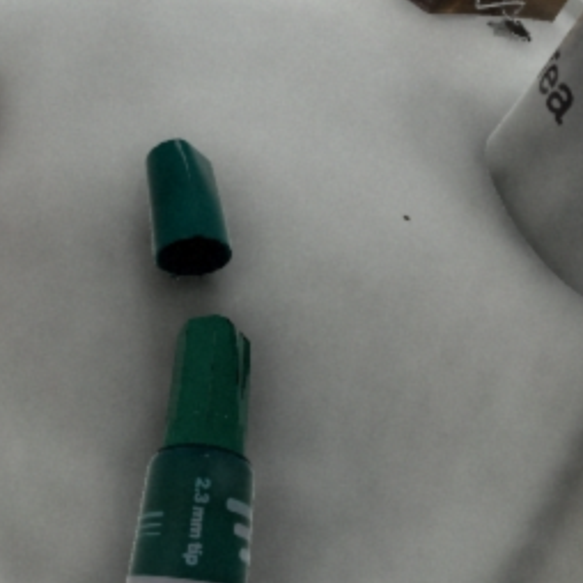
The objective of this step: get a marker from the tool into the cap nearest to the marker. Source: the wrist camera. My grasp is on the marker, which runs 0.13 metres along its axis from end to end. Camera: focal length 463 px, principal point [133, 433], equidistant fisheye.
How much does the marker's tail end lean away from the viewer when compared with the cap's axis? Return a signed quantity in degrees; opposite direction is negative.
-16
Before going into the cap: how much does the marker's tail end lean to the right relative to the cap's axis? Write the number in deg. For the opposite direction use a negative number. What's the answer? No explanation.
-10
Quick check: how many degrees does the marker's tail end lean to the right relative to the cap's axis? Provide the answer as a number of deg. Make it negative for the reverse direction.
-10
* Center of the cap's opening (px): [192, 257]
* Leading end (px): [214, 337]
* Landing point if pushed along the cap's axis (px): [203, 257]
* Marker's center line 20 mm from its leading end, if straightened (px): [224, 429]
